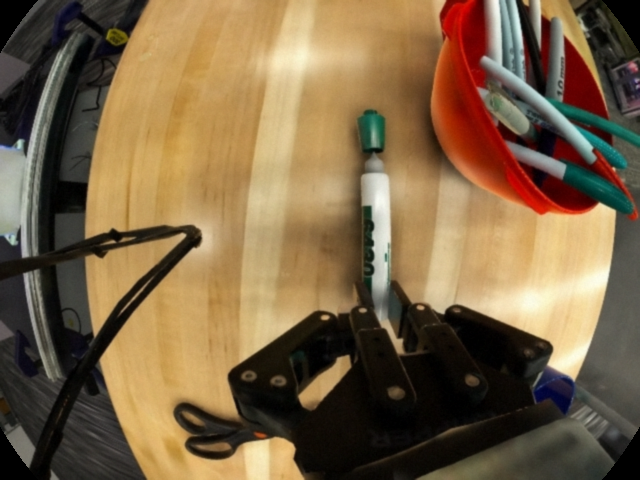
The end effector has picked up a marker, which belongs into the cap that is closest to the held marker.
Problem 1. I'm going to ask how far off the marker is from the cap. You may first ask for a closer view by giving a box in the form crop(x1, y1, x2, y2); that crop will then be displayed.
crop(330, 120, 430, 220)
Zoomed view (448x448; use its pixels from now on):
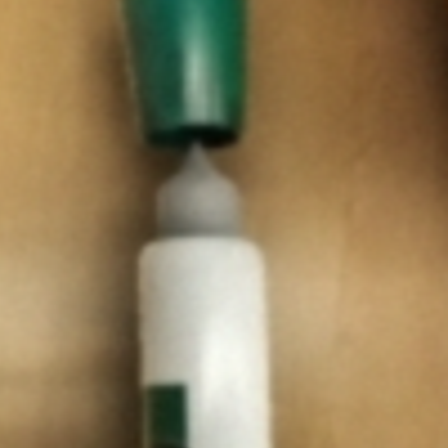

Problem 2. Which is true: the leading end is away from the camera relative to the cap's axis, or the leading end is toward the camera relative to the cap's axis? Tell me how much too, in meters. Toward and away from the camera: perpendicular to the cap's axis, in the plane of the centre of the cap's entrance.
Can't tell exactly from this view: somewhere between 0.0060 m toward and 0.0050 m away. A closer look or another angle would help.

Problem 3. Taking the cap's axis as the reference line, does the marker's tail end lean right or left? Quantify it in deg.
0 degrees

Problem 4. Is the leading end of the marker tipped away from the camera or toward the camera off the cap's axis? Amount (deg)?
Away, 1 degree

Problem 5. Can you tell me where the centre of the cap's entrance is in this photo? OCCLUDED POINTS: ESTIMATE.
(192,138)

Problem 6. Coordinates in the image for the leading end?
(195,143)

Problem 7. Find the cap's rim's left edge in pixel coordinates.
(143,140)

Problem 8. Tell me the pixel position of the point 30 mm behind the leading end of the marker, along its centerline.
(204,353)

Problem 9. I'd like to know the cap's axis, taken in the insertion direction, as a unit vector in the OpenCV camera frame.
[-0.02, -1.00, -0.09]

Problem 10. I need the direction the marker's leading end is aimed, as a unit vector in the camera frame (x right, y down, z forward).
[-0.02, -1.00, -0.07]

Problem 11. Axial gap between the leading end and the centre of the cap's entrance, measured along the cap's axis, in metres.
0.0013 m

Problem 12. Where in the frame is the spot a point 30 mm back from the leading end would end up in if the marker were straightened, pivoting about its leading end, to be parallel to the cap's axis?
(204,353)

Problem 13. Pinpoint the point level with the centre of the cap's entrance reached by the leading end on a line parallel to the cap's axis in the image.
(195,134)
